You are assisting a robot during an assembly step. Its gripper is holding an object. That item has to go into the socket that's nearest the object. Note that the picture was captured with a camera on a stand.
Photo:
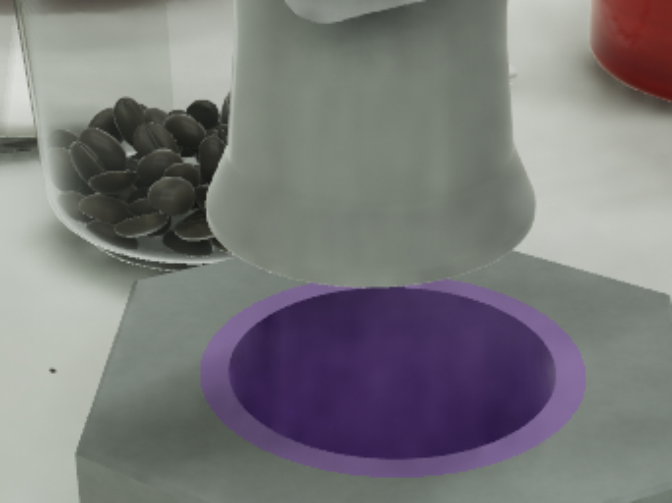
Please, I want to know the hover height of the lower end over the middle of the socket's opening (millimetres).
23.9
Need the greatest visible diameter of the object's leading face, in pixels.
327
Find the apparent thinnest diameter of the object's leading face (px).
144
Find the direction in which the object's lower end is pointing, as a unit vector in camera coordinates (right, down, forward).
[0.04, 0.89, 0.46]
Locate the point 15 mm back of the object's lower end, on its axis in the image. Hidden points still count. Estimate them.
(369, 110)
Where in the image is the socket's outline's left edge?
(228, 364)
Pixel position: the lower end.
(369, 212)
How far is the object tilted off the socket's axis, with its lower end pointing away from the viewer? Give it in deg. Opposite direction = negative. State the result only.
0
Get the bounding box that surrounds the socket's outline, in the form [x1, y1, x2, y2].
[229, 287, 555, 459]
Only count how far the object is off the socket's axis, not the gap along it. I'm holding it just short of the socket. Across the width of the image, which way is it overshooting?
To the left.
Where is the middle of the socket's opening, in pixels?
(390, 366)
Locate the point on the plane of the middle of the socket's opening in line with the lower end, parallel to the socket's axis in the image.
(369, 363)
